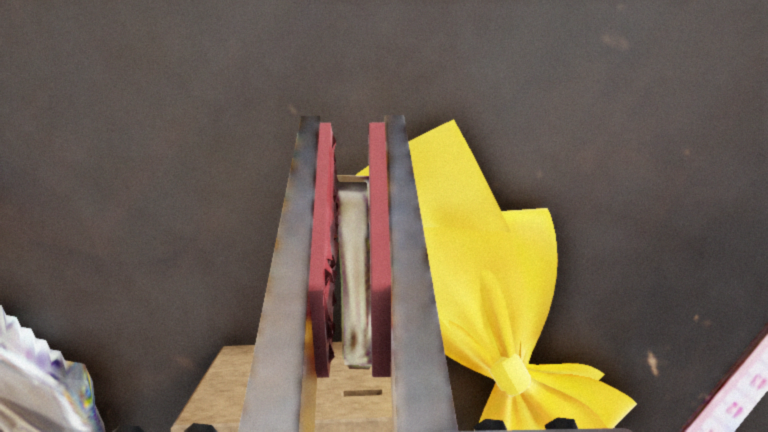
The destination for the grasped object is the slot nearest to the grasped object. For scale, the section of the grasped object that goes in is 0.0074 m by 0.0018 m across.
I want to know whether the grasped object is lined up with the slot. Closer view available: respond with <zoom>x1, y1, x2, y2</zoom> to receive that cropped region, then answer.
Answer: <zoom>270, 212, 490, 432</zoom>
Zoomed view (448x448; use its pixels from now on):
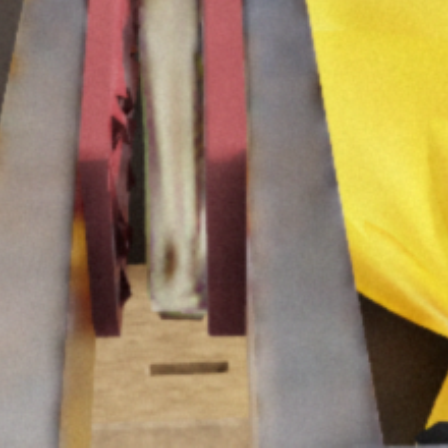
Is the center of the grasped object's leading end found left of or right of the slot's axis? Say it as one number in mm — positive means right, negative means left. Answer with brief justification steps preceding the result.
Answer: Leading end at (181, 318), slot at (187, 368)
Gap along the axis ≈ 6.3 mm
Pushed straight in, it lands at (184, 374)
Its miss has a component of 2.8 px left
Scale that way ≈ 9.2 px/mm
Offset = 2.8 / 9.2 = 0.3 mm
Answer: -0.3
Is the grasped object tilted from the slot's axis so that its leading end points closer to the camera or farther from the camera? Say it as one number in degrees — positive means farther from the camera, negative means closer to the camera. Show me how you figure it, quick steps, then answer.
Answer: If it were straight, the grasped object would be seen about 71° from end-on
It's seen about 53° from end-on
Its tail end leans 71 - 53 = 18° closer to the camera, so its leading end points farther from the camera
Answer: 18
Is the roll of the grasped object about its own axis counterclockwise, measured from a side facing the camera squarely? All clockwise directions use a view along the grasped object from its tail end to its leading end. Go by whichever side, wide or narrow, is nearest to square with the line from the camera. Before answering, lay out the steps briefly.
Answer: Across its leading end, its midline runs from (153, 316) to (210, 319)
Square to the camera, that would run from (153, 319) to (210, 317)
So it's rolled about 9° clockwise
Answer: no
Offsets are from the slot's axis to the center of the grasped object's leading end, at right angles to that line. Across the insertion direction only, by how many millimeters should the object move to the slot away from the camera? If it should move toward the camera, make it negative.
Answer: +1.5 mm
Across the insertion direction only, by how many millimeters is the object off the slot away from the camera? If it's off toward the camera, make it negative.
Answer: -1.5 mm
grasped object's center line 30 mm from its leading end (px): (173, 74)
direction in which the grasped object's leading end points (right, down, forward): [0.01, 0.89, 0.45]
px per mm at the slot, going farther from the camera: 3.4
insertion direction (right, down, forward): [0.04, 0.99, 0.15]
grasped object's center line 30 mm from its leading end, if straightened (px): (169, 44)
